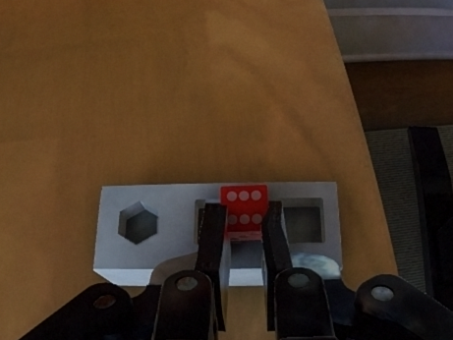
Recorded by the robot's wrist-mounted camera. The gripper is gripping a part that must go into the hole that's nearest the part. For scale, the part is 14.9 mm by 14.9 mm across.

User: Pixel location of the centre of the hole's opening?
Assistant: (217, 221)
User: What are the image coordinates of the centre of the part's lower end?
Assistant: (246, 219)
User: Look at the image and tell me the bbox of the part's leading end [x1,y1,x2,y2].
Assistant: [223, 197, 268, 241]
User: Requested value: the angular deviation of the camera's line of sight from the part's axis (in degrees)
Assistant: 14
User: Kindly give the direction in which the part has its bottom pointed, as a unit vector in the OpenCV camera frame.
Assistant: [0.02, 0.23, 0.97]
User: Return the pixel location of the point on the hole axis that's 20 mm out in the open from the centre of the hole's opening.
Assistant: (212, 199)
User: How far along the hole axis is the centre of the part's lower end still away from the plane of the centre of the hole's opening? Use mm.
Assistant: 3.6 mm
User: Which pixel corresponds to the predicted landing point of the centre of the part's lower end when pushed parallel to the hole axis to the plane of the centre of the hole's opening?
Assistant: (246, 222)
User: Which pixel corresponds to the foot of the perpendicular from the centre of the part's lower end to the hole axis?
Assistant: (217, 217)
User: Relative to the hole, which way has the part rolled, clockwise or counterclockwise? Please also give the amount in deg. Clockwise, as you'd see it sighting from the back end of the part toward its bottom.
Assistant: 1 degree counterclockwise
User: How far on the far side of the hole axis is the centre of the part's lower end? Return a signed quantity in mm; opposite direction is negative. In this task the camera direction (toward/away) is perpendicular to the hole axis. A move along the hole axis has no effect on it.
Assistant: -2.4
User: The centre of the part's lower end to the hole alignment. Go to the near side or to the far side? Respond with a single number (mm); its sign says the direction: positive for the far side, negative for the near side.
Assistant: +2.4
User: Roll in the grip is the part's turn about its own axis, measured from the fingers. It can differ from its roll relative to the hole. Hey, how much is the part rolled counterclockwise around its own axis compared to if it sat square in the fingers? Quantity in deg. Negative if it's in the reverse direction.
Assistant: 0
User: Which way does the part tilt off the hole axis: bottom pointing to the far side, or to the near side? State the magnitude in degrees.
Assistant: 5 degrees to the far side
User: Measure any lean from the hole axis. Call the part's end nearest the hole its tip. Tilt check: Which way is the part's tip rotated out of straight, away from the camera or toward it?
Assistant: The tip is rotated 5° away from the camera.
